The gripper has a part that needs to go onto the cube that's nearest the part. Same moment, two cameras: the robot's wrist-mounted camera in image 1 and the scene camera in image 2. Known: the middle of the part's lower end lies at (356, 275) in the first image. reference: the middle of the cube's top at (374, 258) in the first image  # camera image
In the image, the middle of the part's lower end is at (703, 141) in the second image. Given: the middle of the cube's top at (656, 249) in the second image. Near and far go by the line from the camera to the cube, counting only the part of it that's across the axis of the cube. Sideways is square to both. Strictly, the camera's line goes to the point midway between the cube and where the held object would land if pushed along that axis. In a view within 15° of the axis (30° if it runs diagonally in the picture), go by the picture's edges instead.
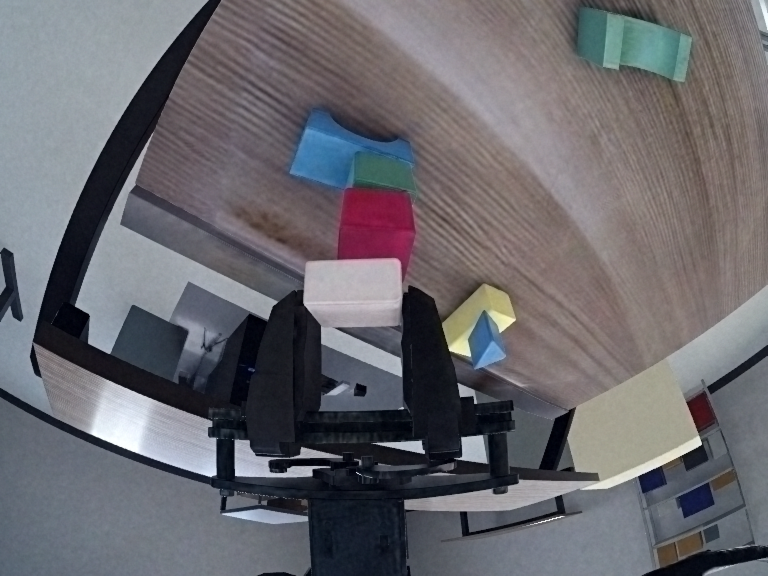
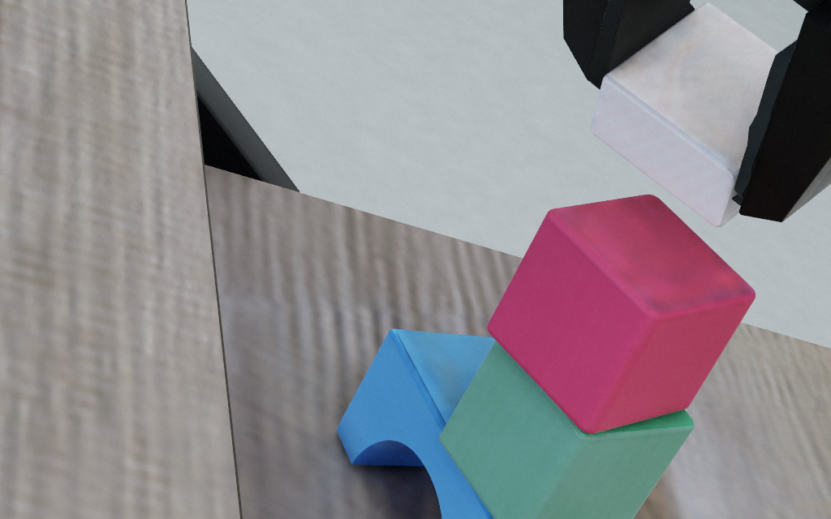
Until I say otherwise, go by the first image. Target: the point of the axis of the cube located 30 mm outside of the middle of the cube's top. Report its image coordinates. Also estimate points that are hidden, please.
(375, 316)

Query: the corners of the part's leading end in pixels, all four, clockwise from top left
(304, 259), (400, 256), (400, 288), (322, 290)

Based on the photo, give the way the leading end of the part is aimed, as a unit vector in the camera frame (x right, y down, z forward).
[-0.02, -0.94, 0.34]

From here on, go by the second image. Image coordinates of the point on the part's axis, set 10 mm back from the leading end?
(715, 103)

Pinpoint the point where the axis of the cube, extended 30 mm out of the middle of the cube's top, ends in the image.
(736, 117)

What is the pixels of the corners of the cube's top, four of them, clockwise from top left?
(548, 205), (656, 188), (762, 293), (656, 316)

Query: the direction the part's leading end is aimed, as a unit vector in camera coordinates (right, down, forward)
[-0.11, 0.62, 0.77]

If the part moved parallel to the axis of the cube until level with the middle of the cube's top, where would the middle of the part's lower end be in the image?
(657, 219)

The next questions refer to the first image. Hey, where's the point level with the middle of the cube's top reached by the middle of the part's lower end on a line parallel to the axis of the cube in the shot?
(357, 242)

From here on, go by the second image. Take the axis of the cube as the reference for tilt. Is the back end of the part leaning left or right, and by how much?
Left, 9°

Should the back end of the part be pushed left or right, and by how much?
Right, 9°

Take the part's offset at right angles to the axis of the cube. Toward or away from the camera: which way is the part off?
Away from the camera

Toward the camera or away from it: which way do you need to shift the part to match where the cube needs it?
Toward

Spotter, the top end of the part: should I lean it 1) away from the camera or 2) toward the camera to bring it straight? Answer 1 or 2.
1

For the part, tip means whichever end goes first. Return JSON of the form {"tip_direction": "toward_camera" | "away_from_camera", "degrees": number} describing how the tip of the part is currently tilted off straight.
{"tip_direction": "away_from_camera", "degrees": 22}

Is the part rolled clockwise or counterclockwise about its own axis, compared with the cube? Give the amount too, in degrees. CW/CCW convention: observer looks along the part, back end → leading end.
10° counterclockwise
